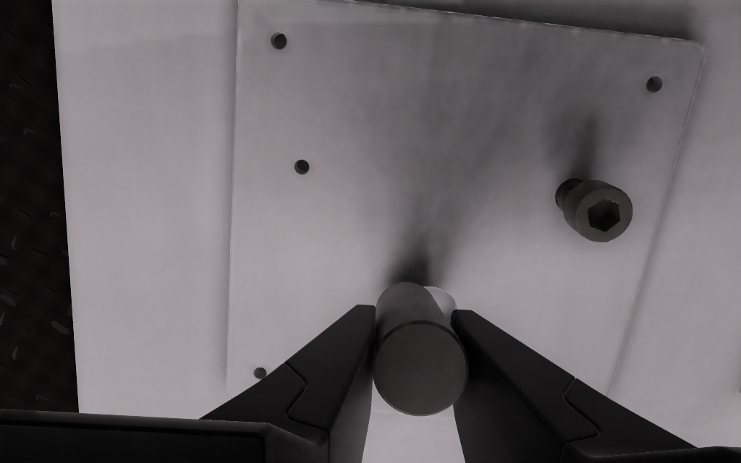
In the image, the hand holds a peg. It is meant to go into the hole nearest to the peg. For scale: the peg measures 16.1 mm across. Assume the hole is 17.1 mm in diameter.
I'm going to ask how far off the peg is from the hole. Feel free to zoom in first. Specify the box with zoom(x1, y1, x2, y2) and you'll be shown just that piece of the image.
zoom(270, 93, 640, 463)
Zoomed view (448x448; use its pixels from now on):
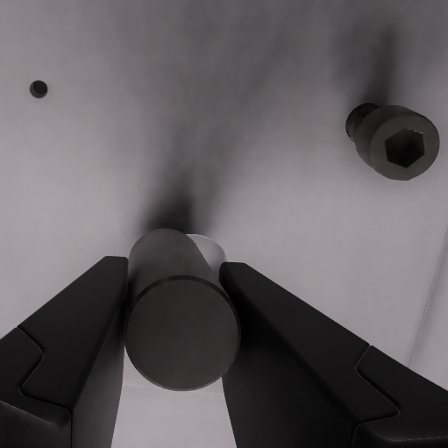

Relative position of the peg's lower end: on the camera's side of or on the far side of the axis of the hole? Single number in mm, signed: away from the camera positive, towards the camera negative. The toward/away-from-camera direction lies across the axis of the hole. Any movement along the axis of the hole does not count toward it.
-5.3

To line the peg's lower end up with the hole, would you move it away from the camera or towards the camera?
Away

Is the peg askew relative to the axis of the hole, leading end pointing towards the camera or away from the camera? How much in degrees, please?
Away, 15°

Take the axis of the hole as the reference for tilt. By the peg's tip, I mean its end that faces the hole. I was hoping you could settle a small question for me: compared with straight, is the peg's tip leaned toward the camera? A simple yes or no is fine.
No

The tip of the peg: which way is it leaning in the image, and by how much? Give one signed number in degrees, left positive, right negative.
2°

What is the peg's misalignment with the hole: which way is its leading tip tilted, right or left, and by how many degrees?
Left, 2 degrees

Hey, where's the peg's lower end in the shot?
[164, 265]

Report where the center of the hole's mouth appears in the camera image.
[191, 269]

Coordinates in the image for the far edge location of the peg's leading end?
[171, 301]

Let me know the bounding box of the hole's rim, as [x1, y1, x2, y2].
[153, 234, 229, 303]

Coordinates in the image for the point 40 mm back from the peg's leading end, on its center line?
[177, 316]

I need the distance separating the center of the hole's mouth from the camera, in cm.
14.4 cm

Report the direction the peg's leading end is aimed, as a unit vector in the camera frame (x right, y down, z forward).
[0.02, -0.03, 1.00]

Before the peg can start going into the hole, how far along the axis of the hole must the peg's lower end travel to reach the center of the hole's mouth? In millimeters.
6.7 mm

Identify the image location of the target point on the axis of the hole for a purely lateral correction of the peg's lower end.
[193, 283]

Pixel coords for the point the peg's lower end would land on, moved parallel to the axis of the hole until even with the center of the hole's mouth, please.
[163, 252]
